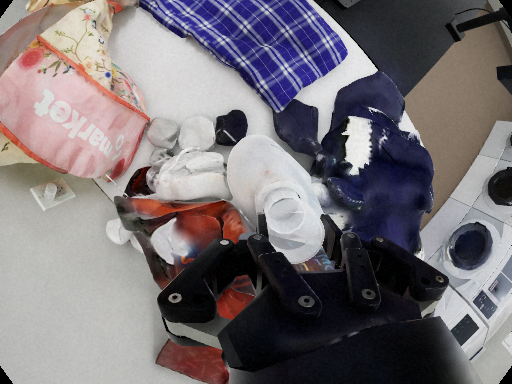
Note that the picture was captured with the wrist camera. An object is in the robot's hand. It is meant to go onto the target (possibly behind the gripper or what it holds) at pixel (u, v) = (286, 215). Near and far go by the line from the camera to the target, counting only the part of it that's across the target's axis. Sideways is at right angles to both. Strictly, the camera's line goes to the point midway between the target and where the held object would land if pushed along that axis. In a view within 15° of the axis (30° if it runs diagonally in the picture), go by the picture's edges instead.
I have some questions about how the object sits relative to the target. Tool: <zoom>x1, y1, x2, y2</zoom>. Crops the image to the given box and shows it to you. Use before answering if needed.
<zoom>230, 150, 350, 270</zoom>
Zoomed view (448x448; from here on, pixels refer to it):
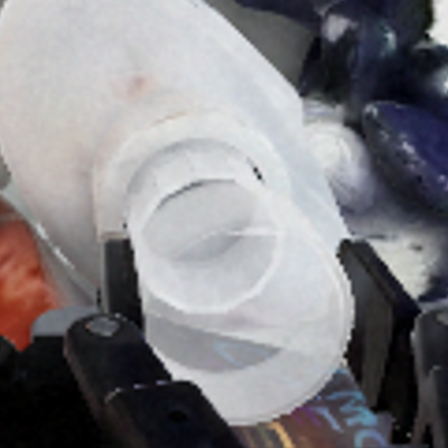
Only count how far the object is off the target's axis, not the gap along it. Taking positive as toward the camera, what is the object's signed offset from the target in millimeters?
+4 mm
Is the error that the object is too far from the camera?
No
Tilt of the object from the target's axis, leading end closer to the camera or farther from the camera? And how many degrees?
farther, 4.4 degrees
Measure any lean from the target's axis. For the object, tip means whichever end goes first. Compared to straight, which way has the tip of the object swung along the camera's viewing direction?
Away from the camera
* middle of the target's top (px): (210, 245)
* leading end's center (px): (226, 283)
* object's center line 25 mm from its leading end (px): (247, 328)
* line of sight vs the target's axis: 24.1 degrees
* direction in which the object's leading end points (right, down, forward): [-0.01, -0.20, 0.98]
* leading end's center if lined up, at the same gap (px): (231, 296)
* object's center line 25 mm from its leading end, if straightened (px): (248, 337)
